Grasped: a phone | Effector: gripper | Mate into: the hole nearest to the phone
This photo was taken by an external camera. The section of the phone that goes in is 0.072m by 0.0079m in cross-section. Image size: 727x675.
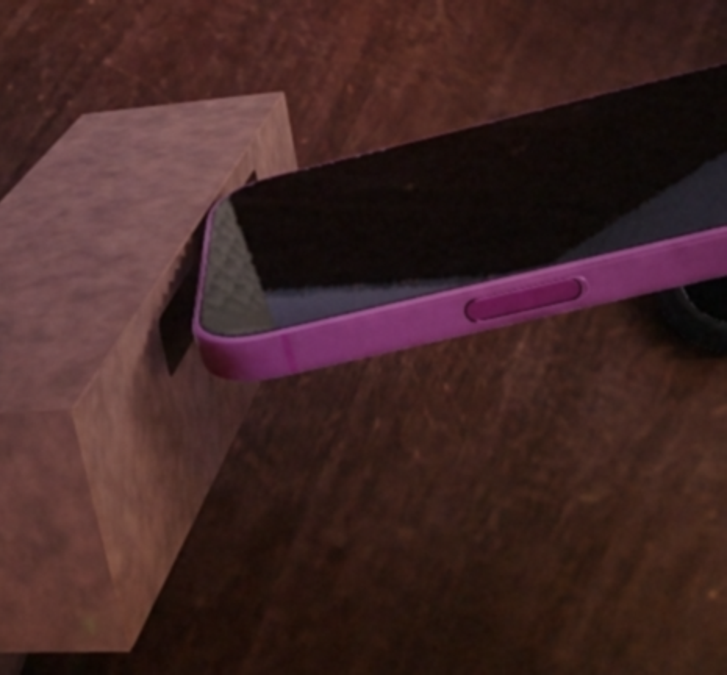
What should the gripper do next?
Tilt the phone's rear end 9° toward the bottom of the picture and 8° toward the viewer, pivoting on its leading end. Move the phone 3 mm toward the top of the picture and 28 mm away from the viewer. Then slide it straight in.
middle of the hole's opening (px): (216, 264)
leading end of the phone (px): (204, 283)
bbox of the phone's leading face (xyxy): [186, 203, 218, 377]
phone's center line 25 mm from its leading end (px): (343, 250)
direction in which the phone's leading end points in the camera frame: [-0.95, 0.22, 0.21]
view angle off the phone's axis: 81°
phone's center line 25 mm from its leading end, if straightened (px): (343, 272)
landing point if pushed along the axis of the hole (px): (171, 286)
